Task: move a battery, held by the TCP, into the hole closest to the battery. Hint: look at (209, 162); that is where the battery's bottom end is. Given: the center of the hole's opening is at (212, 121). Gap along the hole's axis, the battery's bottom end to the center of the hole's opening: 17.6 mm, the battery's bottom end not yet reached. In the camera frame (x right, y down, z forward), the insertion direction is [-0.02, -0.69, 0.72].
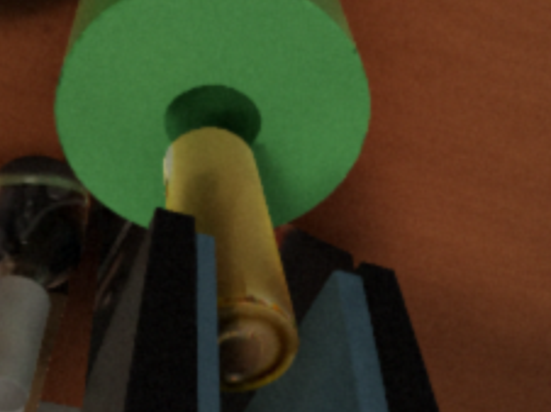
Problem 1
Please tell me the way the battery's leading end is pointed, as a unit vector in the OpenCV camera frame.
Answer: [-0.06, -0.58, 0.81]
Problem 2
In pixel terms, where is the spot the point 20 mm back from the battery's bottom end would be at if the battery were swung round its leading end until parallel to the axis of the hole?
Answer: (212, 247)
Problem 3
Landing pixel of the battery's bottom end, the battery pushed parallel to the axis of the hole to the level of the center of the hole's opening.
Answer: (207, 103)
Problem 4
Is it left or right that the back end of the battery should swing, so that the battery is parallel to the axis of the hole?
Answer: Left
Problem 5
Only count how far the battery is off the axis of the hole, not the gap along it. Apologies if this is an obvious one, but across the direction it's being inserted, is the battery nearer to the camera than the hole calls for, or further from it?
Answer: nearer
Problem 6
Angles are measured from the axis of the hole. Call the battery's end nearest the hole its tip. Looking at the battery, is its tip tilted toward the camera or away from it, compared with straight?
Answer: away
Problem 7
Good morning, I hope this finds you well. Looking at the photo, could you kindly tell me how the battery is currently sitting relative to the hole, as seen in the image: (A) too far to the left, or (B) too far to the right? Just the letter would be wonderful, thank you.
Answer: A
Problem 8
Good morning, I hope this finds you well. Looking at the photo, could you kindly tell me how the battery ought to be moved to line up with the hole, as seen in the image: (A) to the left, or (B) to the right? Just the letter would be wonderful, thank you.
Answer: B
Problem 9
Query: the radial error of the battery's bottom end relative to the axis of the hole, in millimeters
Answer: 3.9
